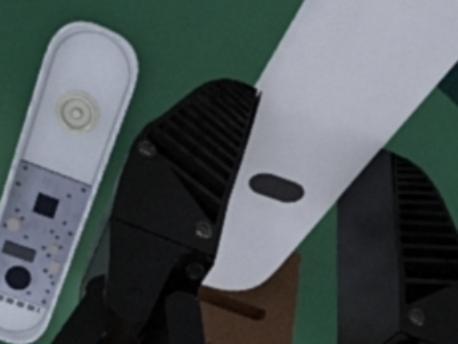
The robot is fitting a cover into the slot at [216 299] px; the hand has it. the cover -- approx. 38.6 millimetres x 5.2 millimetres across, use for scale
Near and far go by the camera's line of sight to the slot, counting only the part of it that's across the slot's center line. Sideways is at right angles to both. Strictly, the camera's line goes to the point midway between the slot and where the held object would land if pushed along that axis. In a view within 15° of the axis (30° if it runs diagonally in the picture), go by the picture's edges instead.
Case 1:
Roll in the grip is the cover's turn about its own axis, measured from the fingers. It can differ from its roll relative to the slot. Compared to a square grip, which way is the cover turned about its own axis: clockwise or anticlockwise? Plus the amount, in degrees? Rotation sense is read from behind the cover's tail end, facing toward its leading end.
Anticlockwise, 5.6°
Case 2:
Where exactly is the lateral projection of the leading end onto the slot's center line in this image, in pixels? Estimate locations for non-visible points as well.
[220, 294]
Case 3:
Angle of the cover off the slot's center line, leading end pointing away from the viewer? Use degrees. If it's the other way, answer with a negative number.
0.2
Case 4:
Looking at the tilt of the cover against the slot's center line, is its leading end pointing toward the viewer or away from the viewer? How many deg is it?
Away, 0.2°
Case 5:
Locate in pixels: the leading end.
[204, 281]
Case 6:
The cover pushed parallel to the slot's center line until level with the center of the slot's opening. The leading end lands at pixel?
[200, 287]
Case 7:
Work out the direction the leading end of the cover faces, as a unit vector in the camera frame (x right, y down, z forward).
[-0.38, 0.49, 0.79]
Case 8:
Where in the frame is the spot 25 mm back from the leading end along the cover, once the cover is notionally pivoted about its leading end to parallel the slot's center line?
[231, 243]
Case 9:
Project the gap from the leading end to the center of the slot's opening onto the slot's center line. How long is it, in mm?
3.9 mm
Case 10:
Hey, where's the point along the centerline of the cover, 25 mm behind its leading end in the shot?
[231, 244]
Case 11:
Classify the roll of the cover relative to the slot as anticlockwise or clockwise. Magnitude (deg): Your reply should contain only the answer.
Anticlockwise, 4.7°
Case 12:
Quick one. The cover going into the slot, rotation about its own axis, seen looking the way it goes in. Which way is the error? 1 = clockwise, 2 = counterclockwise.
2
